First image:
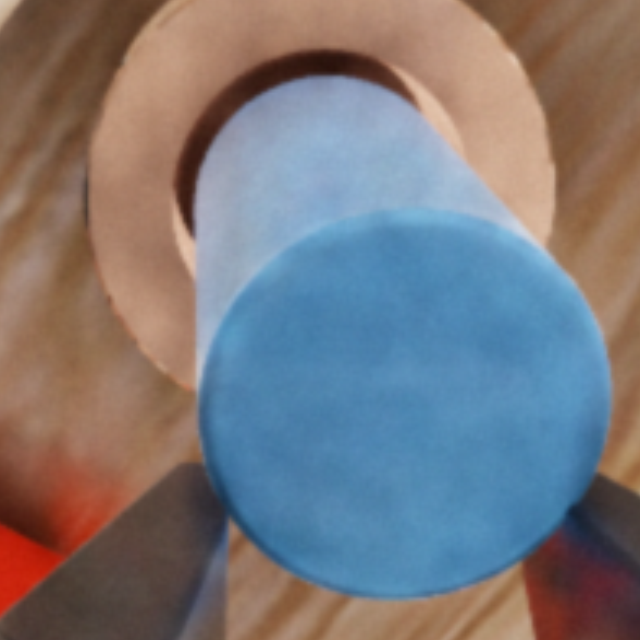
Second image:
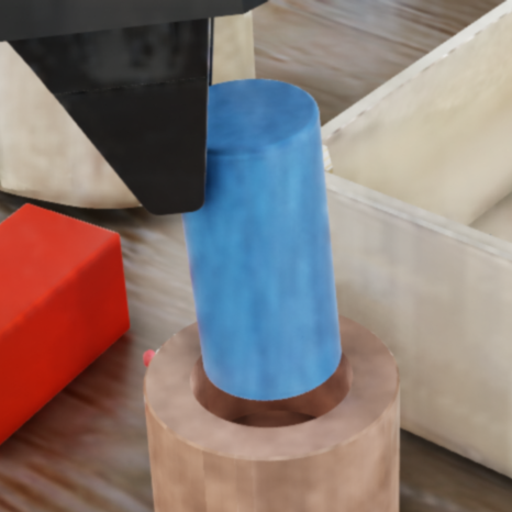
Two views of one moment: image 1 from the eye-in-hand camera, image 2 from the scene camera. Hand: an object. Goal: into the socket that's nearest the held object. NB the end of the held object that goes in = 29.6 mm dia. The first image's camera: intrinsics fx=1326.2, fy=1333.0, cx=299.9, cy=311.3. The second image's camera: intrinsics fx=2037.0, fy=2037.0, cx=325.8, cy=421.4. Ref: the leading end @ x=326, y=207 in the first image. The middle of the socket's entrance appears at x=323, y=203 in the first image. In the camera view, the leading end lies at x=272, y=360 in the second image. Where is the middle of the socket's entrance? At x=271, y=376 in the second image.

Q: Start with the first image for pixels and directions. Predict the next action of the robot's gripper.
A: Swing the object's rear end 3° toward the top of the picture, pivoting on its leading end. Then slide it straight in.
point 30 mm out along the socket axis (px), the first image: x=357, y=261
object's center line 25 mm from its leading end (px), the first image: x=352, y=270
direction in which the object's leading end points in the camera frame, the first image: [-0.08, -0.31, 0.95]
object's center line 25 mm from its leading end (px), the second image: x=261, y=262
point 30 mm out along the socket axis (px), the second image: x=266, y=260
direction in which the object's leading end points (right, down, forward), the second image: [0.07, 0.79, 0.61]
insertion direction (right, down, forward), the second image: [0.02, 0.78, 0.62]
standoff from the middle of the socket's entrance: 4.4 mm
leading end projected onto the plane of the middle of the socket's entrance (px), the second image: x=273, y=376
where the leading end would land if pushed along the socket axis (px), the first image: x=322, y=200
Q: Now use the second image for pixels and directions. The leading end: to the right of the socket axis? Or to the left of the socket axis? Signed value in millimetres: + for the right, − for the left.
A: 0.4
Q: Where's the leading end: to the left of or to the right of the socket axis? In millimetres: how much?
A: 0.4 mm right
